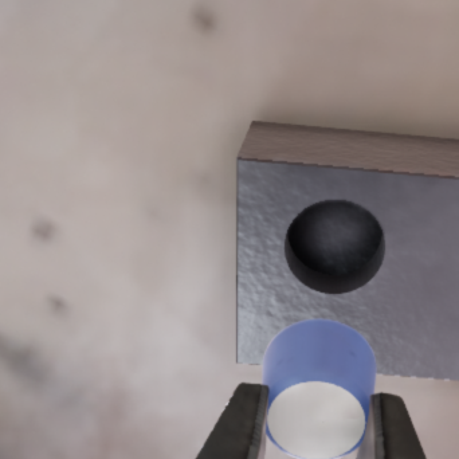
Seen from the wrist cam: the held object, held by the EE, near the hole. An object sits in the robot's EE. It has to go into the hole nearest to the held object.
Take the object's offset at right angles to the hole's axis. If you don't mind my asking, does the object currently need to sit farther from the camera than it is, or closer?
closer

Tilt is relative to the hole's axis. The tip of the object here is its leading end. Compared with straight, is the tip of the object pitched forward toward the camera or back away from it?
The tip is pitched back away from the camera.

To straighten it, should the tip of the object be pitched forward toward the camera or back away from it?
The tip should be pitched forward toward the camera.

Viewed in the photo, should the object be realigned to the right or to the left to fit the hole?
Right

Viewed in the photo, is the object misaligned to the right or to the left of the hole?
Left
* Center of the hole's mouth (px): (334, 249)
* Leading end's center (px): (319, 368)
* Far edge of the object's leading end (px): (318, 413)
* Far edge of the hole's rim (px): (333, 294)
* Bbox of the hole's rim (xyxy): [284, 199, 385, 293]
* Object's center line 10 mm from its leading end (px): (317, 401)
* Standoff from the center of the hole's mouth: 32 mm
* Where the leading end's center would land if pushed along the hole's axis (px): (322, 282)
